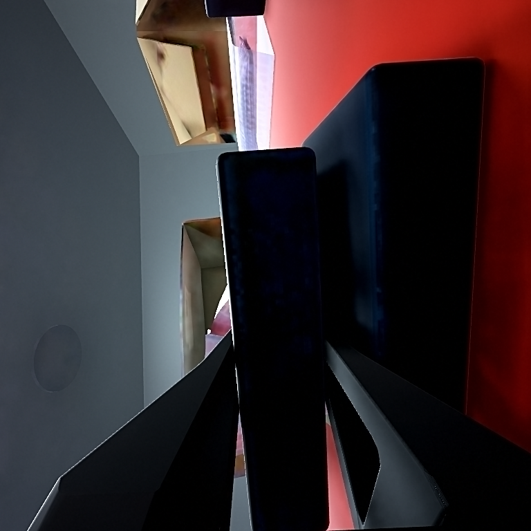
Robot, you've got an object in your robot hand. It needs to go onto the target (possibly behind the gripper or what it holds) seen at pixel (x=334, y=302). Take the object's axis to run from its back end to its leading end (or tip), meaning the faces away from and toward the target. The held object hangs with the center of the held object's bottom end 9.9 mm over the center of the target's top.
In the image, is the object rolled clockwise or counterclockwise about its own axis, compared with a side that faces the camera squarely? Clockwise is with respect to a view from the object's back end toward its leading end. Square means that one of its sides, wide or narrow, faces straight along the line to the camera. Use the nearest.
Clockwise
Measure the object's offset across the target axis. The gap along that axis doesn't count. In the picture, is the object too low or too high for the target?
It's too low in the picture.
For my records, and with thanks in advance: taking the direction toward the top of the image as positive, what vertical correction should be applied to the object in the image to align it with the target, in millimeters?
+9.0 mm
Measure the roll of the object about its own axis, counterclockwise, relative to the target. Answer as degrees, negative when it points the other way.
3
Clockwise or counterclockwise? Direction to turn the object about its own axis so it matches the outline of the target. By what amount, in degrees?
3° clockwise
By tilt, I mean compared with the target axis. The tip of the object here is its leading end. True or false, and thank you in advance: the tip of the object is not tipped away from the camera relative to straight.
True
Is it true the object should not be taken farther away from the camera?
Yes
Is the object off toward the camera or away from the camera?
away from the camera
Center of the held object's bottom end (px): [308, 326]
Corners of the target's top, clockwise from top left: [368, 64], [382, 522], [320, 394], [298, 144]
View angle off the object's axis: 81°
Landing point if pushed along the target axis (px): [326, 323]
